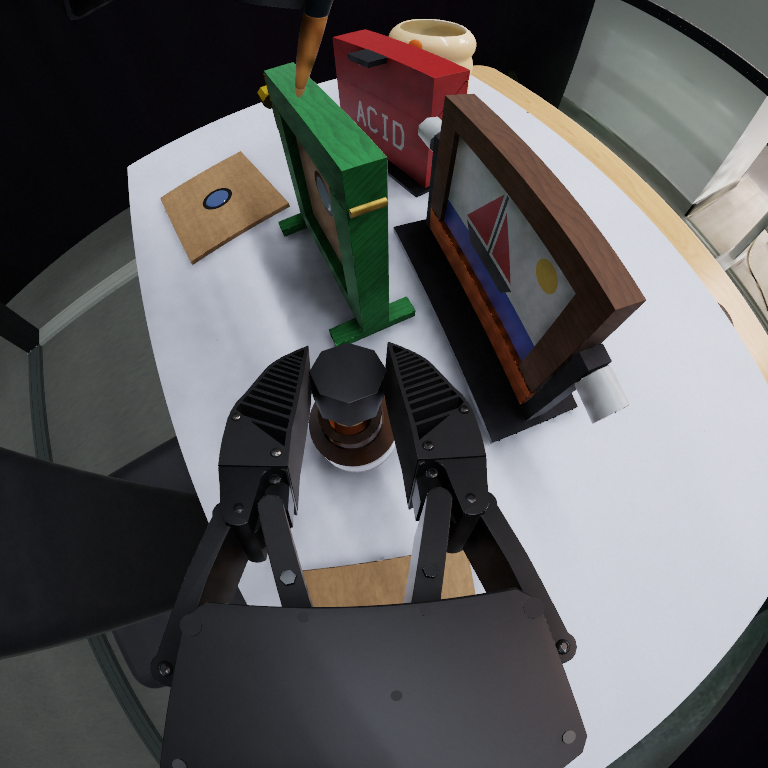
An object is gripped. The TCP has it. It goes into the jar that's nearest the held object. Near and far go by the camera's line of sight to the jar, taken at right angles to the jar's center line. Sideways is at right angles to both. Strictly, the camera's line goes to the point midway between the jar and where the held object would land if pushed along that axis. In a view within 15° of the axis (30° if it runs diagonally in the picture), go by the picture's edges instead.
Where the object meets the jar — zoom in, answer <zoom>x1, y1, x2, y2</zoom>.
<zoom>300, 320, 440, 460</zoom>
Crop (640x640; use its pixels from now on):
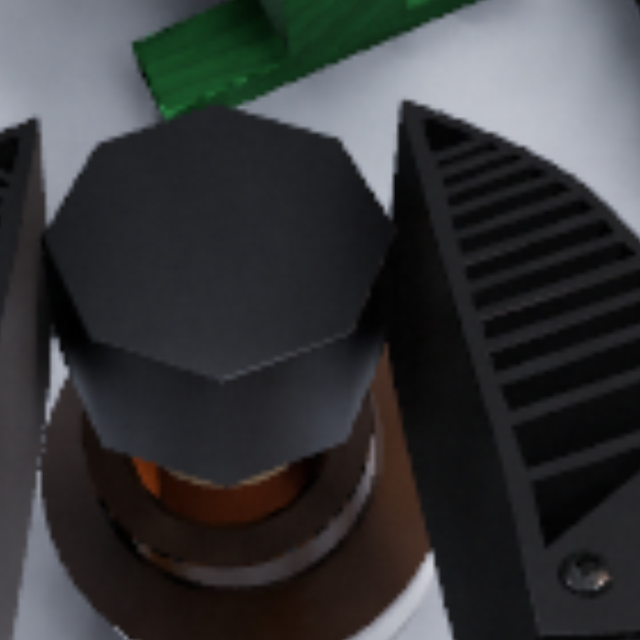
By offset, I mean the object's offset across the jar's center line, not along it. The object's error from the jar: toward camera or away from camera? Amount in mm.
Toward camera, 4.3 mm.
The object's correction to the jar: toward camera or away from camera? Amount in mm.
Away from camera, 4.3 mm.
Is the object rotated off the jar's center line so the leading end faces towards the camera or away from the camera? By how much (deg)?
14.5° towards
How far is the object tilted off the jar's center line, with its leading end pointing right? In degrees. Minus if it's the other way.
-10.3
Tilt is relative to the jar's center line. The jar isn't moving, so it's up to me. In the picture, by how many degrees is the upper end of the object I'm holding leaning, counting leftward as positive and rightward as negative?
-10.3°
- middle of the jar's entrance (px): [225, 423]
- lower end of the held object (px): [224, 408]
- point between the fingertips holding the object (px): [219, 218]
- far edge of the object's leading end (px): [191, 334]
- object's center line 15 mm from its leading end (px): [221, 323]
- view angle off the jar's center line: 16.6°
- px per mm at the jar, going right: 8.7
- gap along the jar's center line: 19.8 mm
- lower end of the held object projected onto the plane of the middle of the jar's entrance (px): [242, 455]
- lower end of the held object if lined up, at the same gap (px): [205, 373]
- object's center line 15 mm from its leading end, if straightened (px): [208, 365]
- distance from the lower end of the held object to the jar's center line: 4.4 mm
